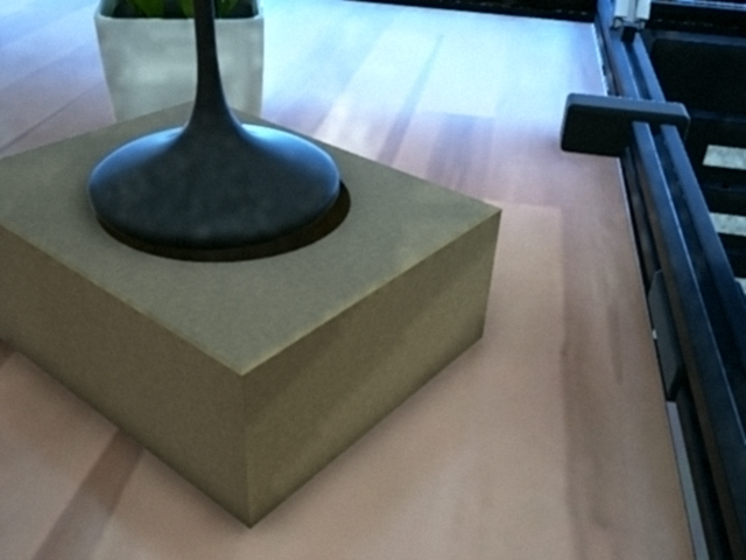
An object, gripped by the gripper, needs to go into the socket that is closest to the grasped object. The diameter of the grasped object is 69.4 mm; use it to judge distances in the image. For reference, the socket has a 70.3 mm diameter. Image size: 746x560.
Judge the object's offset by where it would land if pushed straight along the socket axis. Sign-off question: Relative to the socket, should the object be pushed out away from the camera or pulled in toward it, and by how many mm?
In toward the camera, 4.3 mm

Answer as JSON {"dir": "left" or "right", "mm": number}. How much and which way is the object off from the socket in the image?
{"dir": "left", "mm": 2.2}

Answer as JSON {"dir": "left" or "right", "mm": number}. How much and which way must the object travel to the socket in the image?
{"dir": "right", "mm": 2.2}
